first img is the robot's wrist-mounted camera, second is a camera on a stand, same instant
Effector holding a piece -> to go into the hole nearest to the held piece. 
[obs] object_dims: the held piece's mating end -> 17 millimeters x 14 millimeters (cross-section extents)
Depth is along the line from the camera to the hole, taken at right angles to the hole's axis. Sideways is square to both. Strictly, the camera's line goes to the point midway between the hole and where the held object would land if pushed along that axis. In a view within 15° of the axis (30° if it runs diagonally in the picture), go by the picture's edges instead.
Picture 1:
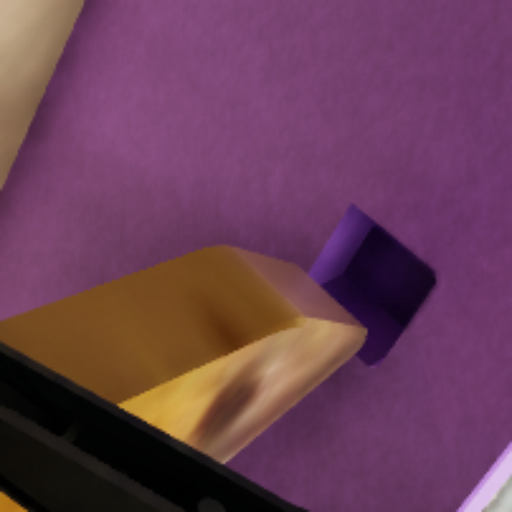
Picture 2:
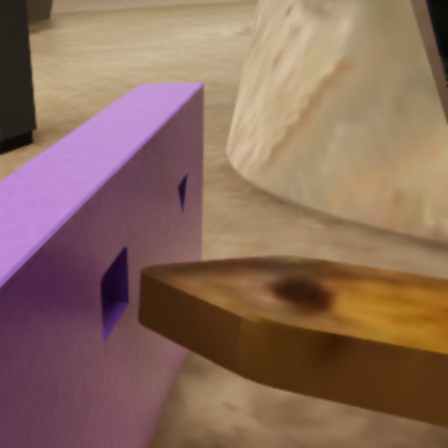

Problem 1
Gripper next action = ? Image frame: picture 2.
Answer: Swing the piece's rear end 5.3° nearer to the camera, pivoting on its leading end. Shift the piece 3 mm nearer to the camera. Then push it straight in.
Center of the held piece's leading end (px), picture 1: [333, 304]
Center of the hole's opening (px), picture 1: [363, 287]
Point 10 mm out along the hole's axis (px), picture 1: [326, 307]
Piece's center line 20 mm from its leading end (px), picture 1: [240, 346]
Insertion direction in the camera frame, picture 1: [0.67, -0.12, 0.74]
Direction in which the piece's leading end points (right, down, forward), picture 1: [0.73, -0.13, 0.67]
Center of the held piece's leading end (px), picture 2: [139, 294]
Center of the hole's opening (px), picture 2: [115, 292]
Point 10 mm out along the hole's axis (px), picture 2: [162, 299]
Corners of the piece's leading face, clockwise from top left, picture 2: [142, 263], [139, 316], [136, 324], [138, 271]
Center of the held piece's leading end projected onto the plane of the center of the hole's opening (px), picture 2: [119, 290]
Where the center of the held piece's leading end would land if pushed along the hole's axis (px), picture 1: [350, 295]
